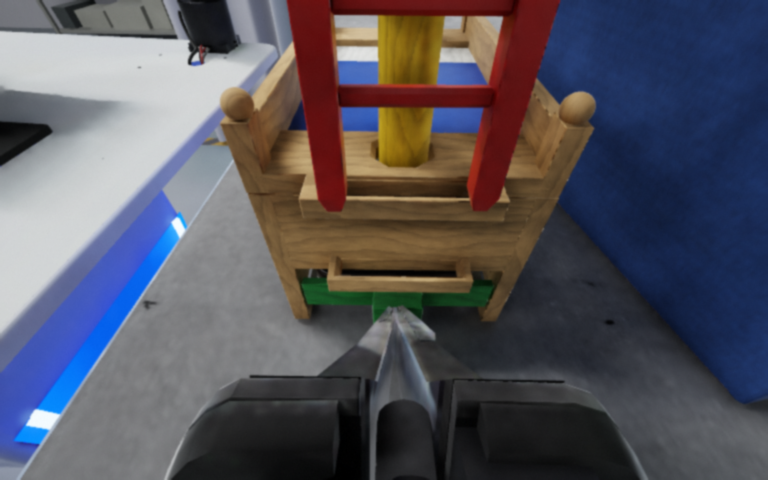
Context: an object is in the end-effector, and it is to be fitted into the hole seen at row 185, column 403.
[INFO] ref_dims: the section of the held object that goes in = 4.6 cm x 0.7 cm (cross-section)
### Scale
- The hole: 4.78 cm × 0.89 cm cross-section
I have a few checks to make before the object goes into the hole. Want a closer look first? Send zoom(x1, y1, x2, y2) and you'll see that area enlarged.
zoom(190, 0, 560, 370)
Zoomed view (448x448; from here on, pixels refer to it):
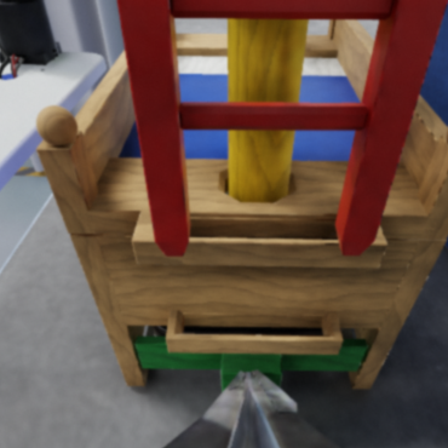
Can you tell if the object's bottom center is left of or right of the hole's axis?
right
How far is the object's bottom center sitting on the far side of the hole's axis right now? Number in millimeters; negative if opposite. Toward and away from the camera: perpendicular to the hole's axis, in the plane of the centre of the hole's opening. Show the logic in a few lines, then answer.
Bottom at (262, 251), hole at (258, 224)
Gap along the axis ≈ 2.8 mm
Pushed straight in, it lands at (262, 261)
Its miss has a component of 35.8 px toward the camera
Scale that way ≈ 2.63 px/mm
Offset = 35.8 / 2.63 = 13.6 mm
Answer: -13.6
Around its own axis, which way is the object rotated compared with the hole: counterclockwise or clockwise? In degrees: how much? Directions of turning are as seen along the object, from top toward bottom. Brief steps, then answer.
Across its bottom, its midline runs from (164, 252) to (360, 251)
Matched to the hole, that would run from (165, 250) to (360, 253)
So it's rolled about 2° counterclockwise
Answer: counterclockwise, 2°
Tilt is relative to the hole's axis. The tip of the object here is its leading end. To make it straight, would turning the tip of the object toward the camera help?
No
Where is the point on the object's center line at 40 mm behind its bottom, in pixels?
(278, 41)
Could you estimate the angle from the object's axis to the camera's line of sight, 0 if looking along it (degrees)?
54°
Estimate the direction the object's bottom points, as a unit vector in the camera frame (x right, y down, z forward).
[-0.01, 0.74, 0.67]
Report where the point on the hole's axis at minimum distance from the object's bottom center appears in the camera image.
(259, 215)
